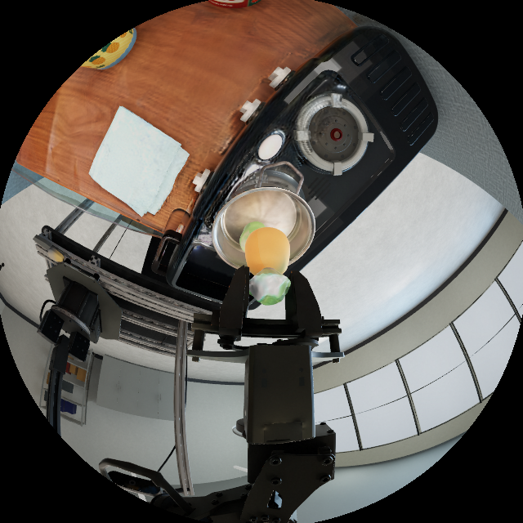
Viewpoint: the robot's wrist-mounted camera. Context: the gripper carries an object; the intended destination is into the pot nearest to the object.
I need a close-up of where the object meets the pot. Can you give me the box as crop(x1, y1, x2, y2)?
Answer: crop(150, 110, 360, 320)
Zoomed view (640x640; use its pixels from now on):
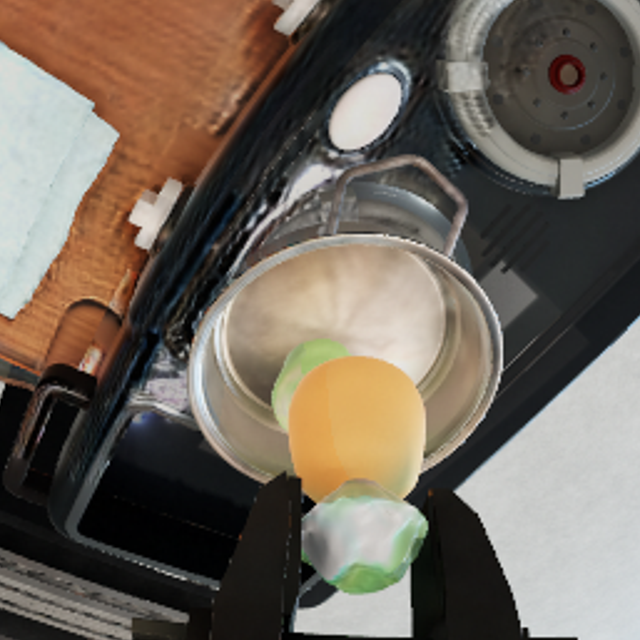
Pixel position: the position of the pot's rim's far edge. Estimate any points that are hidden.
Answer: (376, 486)
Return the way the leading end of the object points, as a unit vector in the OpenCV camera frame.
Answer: [0.00, -0.75, 0.66]
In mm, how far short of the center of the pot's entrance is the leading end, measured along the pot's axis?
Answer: 9.4 mm
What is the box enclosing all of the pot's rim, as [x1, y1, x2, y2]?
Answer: [197, 242, 496, 491]
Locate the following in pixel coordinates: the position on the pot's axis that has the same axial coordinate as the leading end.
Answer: (355, 404)
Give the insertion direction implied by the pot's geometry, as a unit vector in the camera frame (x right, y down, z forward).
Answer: [-0.13, -0.69, 0.71]
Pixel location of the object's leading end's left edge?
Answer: (295, 410)
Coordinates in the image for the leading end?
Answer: (356, 401)
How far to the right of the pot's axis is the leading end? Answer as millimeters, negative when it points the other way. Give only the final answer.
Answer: 0.3
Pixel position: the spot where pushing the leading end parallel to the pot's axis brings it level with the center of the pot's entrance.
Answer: (351, 383)
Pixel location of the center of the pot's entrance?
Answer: (350, 385)
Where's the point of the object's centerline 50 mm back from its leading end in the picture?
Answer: (360, 545)
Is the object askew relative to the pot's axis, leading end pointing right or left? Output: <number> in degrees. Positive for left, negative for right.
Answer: -8
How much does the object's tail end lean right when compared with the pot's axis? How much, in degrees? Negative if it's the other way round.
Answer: -8
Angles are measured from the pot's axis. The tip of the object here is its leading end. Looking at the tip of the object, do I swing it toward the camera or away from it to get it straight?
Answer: Away
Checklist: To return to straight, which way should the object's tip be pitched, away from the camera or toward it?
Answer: The tip should be pitched 3° away from the camera.
